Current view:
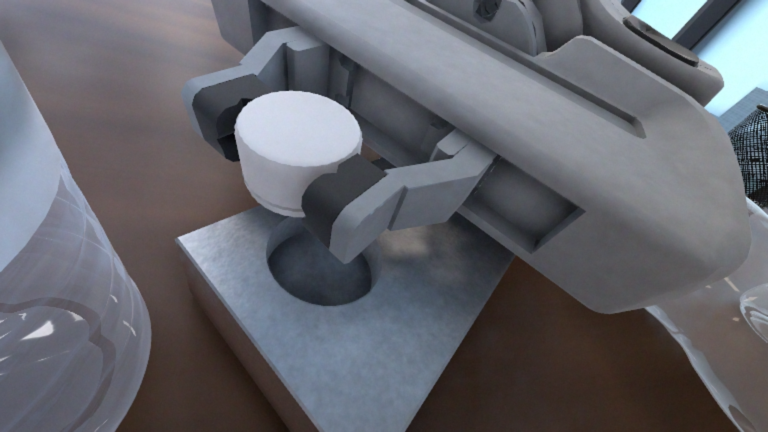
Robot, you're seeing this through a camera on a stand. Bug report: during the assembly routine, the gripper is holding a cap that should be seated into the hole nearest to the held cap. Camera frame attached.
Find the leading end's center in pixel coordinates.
(302, 175)
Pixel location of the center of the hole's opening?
(328, 251)
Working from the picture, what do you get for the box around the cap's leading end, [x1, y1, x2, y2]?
[244, 140, 354, 217]
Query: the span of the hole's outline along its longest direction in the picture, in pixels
117 px
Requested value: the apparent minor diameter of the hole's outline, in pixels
95 px
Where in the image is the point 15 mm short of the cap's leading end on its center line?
(302, 134)
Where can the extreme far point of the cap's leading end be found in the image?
(311, 141)
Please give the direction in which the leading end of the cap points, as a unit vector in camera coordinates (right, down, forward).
[-0.22, 0.58, 0.78]
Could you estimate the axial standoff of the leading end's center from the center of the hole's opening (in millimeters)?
9 mm
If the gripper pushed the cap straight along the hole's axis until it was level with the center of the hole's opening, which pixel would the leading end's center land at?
(298, 197)
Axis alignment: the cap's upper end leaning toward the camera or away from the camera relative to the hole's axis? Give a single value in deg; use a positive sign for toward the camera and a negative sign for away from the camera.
7.9
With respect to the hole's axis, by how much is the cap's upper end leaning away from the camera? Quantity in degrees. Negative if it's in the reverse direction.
-7.9
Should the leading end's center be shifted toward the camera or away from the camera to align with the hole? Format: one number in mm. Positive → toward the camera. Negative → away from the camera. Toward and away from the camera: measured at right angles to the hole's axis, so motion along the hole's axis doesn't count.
19
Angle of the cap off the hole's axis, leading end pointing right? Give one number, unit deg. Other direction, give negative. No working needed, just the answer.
5.8
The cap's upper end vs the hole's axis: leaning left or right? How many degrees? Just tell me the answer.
left, 5.8 degrees
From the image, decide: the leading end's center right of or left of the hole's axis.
left
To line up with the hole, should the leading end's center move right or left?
right
